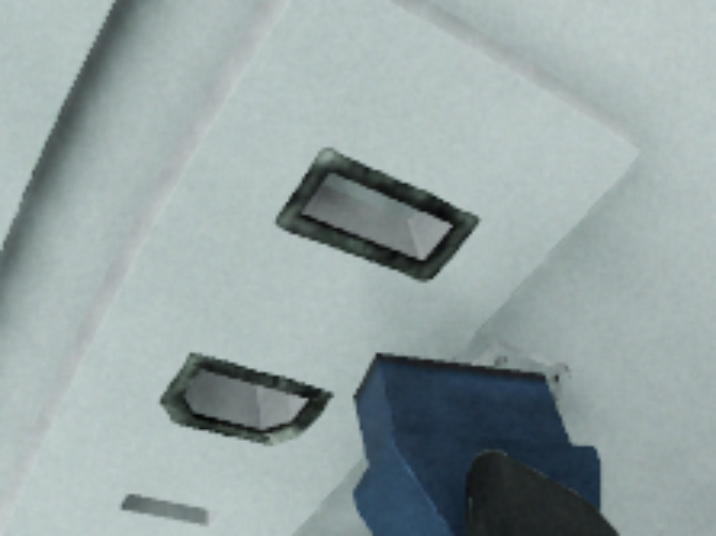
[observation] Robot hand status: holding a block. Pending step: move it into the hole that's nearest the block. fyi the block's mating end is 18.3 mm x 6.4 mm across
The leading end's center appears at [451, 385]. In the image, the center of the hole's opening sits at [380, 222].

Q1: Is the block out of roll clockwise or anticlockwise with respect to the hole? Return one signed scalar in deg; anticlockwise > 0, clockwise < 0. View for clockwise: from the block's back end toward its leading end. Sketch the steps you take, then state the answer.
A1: Across its leading end, its midline runs from [364, 375] to [529, 393]
Matched to the hole, that would run from [373, 362] to [519, 405]
So it's rolled about 12° anticlockwise
Answer: +12

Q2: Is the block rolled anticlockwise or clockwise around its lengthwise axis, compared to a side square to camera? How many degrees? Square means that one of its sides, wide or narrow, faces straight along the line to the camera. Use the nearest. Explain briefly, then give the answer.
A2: Across its leading end, its midline runs from [364, 375] to [529, 393]
Square to the camera, that would run from [361, 412] to [540, 357]
So it's rolled about 36° clockwise
Answer: 36° clockwise

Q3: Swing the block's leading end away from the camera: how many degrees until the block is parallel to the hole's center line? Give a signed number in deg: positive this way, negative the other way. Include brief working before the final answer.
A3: Leading end at [451, 385]
10 mm back along its center line: [477, 469]
If it were straight, that would be at [477, 467]
The difference has a component of 1.6 px further from the camera
At about 5.97 px/mm, that's 1.6 / 5.97 = 0.3 mm
Its back end leans asin(0.3 / 10) = 2° that way, so its leading end points nearer to the camera
Answer: +2

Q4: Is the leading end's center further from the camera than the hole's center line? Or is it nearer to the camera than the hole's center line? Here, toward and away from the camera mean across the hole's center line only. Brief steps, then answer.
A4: Leading end at [451, 385], hole at [380, 222]
Gap along the axis ≈ 30.5 mm
Pushed straight in, it lands at [391, 196]
Its miss has a component of 21.3 px nearer to the camera
Scale that way ≈ 6.29 px/mm
Offset = 21.3 / 6.29 = 3.4 mm
Answer: nearer

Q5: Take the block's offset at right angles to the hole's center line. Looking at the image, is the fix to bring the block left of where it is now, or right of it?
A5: The fix is to bring it left.

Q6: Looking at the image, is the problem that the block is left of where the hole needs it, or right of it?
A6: It's right of it.
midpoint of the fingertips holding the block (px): [501, 510]
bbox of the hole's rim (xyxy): [297, 171, 458, 267]
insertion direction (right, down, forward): [-0.27, -0.74, 0.62]
